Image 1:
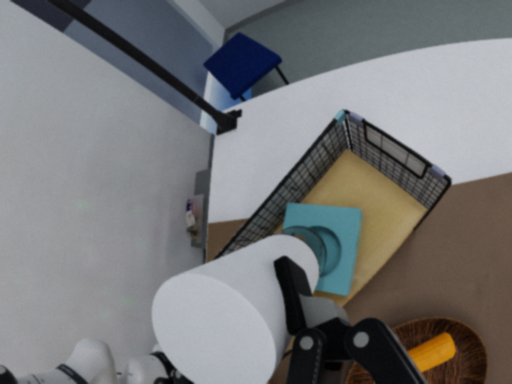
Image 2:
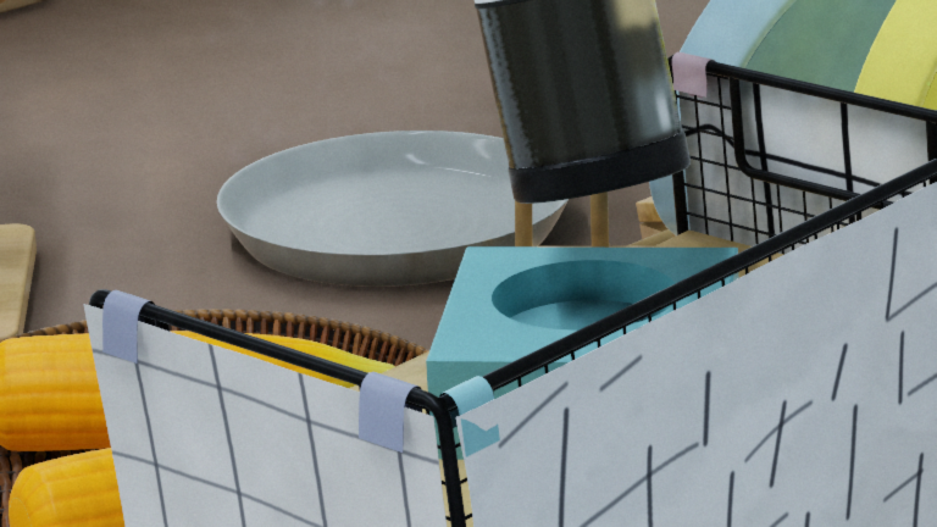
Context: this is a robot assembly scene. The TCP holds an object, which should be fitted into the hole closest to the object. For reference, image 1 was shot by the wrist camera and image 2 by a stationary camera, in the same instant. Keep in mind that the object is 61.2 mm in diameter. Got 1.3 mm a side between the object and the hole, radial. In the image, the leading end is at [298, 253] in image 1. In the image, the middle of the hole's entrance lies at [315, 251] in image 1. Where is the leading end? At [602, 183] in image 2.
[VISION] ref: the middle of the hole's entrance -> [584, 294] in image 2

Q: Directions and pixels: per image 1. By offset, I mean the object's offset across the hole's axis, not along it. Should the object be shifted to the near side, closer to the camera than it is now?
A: Yes
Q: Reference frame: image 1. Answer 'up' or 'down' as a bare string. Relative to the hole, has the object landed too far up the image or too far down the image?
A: down
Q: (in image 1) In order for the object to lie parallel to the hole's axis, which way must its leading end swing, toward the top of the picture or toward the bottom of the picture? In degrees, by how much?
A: 13° down
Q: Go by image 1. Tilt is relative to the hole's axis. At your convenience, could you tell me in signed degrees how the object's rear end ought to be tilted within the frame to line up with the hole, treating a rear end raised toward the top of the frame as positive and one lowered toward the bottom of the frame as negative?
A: +13°
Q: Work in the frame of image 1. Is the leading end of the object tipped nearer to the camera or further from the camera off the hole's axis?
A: further
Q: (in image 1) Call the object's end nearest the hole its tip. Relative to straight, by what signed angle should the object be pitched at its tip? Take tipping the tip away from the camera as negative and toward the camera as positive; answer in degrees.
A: +11°
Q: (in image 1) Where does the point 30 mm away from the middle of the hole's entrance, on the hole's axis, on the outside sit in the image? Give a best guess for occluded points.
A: [307, 250]
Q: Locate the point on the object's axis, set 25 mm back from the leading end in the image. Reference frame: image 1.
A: [293, 259]
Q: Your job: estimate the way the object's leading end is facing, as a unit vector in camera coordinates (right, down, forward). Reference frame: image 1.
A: [0.36, 0.05, 0.93]
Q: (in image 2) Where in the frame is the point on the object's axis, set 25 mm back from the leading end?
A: [587, 111]
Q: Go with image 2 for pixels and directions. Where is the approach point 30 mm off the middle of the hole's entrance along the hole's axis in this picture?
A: [581, 211]
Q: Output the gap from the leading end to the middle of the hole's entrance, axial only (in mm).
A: 38.2
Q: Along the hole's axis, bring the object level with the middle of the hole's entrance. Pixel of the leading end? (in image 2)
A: [606, 288]
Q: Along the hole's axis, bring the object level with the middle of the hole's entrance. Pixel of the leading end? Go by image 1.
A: [309, 255]
